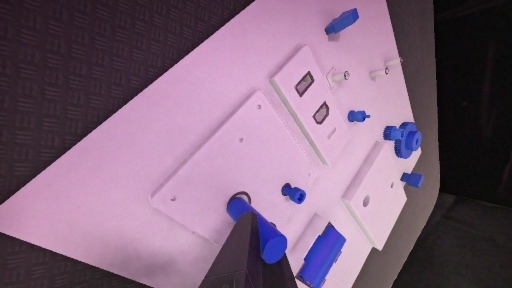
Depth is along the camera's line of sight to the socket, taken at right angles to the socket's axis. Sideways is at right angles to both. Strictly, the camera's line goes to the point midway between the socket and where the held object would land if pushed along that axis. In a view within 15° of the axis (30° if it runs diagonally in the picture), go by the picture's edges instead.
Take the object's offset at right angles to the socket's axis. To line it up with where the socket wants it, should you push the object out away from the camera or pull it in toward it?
Push out
